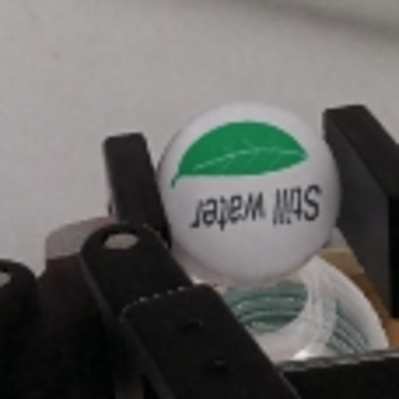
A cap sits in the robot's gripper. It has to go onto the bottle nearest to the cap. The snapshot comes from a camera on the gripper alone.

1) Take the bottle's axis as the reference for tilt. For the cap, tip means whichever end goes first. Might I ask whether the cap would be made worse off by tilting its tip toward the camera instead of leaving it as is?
No
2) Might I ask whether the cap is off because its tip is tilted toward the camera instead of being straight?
No
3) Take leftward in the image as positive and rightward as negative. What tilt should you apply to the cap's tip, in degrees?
-7.8°
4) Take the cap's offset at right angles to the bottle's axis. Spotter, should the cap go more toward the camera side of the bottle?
Yes
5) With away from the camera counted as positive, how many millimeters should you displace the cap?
-4.4 mm
